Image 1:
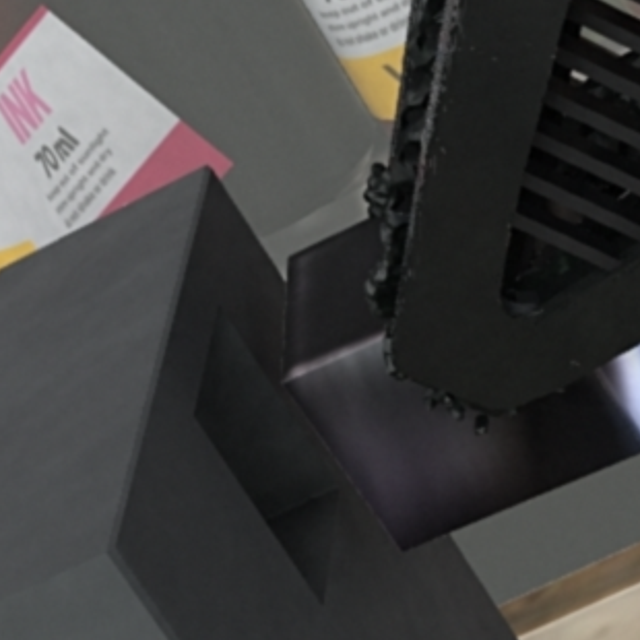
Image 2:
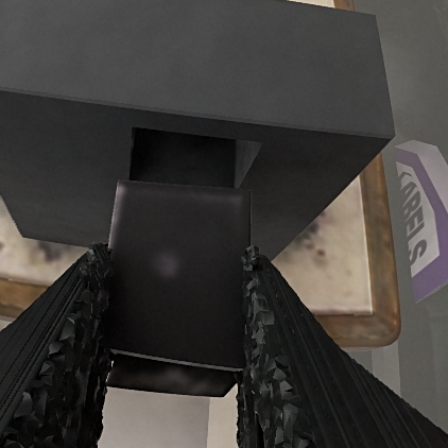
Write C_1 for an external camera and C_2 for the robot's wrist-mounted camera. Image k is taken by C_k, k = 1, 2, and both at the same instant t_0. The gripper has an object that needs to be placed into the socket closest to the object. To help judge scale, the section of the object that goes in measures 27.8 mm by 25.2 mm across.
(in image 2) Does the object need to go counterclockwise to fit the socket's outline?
No
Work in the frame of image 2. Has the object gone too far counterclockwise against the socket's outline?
Yes
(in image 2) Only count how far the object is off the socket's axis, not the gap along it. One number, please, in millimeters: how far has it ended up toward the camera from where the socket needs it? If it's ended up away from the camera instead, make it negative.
+2 mm
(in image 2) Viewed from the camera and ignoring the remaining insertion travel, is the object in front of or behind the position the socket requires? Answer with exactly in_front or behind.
in_front
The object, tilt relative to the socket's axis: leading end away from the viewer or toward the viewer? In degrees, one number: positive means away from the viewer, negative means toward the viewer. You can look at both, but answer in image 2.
-1
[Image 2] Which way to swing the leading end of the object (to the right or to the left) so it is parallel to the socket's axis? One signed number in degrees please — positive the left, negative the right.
1
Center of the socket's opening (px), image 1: (269, 453)
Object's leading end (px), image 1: (342, 403)
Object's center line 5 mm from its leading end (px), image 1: (381, 387)
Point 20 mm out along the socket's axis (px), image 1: (420, 383)
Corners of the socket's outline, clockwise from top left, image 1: (218, 304), (339, 487), (323, 607), (193, 415)
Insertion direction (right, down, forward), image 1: [-0.84, 0.41, 0.34]
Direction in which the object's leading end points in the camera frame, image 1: [-0.85, 0.39, 0.34]
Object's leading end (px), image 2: (185, 208)
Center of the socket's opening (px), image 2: (189, 165)
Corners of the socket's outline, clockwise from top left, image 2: (132, 126), (263, 142), (234, 195), (128, 182)
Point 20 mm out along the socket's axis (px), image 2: (182, 253)
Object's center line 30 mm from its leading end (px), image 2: (171, 354)
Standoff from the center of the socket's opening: 11 mm
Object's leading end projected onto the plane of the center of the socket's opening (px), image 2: (189, 161)
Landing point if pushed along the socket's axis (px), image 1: (261, 441)
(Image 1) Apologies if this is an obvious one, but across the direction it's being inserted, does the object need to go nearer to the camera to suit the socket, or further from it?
further
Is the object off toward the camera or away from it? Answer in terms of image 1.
toward
